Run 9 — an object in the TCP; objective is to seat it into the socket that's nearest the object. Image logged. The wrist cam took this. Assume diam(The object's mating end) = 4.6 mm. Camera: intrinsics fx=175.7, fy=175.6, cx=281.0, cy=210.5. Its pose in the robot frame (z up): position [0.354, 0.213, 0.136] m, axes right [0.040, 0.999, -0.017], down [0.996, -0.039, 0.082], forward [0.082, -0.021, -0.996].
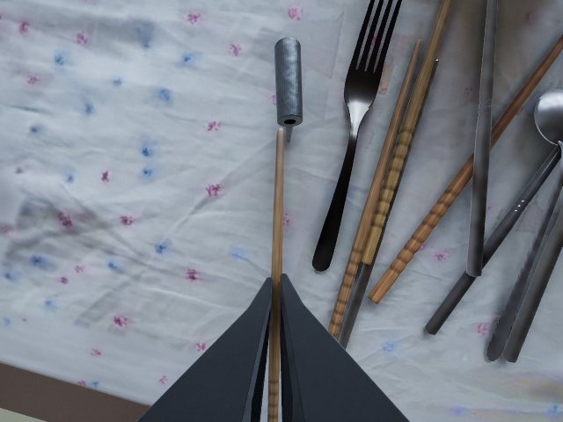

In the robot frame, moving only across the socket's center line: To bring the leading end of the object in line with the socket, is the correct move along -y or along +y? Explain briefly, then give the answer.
Move right ≈ 5.0 mm, along [0.00, 1.00, 0.02]
Move to the far side ≈ 5.2 mm, along [0.00, 0.02, -1.00]
y: 5.0 × 1.0 + 5.2 × 0.02 = 5.1 mm
Answer: +y

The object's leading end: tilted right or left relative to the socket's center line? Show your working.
Leading end at [280, 128]
50 mm back along its center line: [278, 225]
If it were straight, that would be at [284, 226]
The difference has a component of 6.6 px left
At about 1.86 px/mm, that's 6.6 / 1.86 = 3.5 mm
Its tail end leans asin(3.5 / 50) = 4° that way, so its leading end points right
Answer: Right

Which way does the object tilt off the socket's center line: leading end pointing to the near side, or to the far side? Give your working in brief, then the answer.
If it were straight, the object would be seen about 70° from end-on
It's seen about 74° from end-on
Its tail end leans 74 - 70 = 4° to the far side, so its leading end points to the near side
Answer: Near side

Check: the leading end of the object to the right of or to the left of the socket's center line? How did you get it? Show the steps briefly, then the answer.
Leading end at [280, 128], socket at [290, 121]
Gap along the axis ≈ 5.2 mm
Pushed straight in, it lands at [280, 118]
Its miss has a component of 9.7 px left
Scale that way ≈ 1.94 px/mm
Offset = 9.7 / 1.94 = 5.0 mm
Answer: Left

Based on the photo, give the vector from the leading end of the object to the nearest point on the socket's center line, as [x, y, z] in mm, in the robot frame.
[0.0, 5.1, -5.1]

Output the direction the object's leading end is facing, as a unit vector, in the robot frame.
[-0.99, 0.07, 0.08]

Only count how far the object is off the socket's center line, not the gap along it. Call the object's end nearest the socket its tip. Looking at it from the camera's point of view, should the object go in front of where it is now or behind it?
behind

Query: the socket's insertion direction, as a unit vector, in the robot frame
[-1.00, 0.00, 0.00]
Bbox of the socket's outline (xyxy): [284, 119, 296, 124]
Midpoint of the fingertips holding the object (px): [276, 283]
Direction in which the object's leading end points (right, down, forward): [0.03, -0.99, -0.16]
